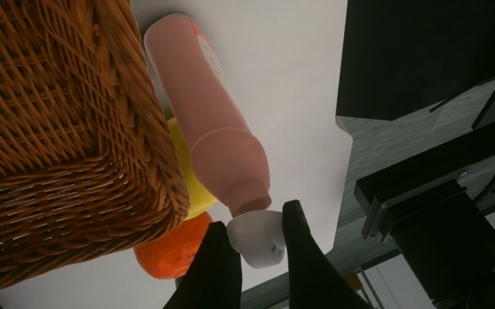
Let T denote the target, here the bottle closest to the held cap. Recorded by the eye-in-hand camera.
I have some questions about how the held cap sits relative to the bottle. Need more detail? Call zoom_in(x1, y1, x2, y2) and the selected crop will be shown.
zoom_in(190, 160, 310, 280)
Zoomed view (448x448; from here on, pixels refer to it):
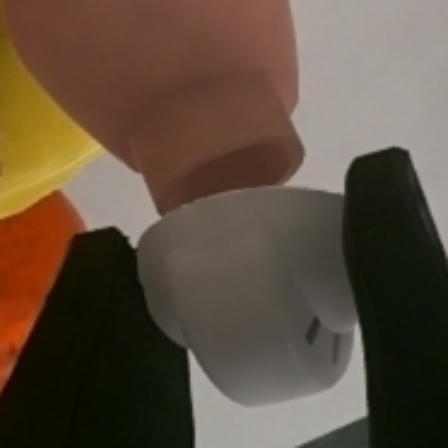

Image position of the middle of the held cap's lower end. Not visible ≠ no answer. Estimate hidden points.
(256, 232)

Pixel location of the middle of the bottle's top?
(231, 181)

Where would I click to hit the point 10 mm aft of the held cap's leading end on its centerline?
(266, 314)

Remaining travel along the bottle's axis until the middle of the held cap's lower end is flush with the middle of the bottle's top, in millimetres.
6.5 mm

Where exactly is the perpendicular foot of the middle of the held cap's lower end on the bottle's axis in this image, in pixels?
(252, 228)

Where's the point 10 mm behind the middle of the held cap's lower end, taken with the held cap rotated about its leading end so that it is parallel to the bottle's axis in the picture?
(290, 308)

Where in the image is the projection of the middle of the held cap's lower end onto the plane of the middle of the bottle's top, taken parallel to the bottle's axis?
(235, 185)

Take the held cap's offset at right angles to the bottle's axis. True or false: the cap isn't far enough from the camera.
False

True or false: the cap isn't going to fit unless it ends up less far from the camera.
True

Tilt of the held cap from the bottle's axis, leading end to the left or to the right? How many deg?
16° right

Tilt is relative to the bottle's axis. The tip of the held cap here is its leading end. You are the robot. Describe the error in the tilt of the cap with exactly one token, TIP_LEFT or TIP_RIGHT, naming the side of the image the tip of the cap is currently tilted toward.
TIP_RIGHT
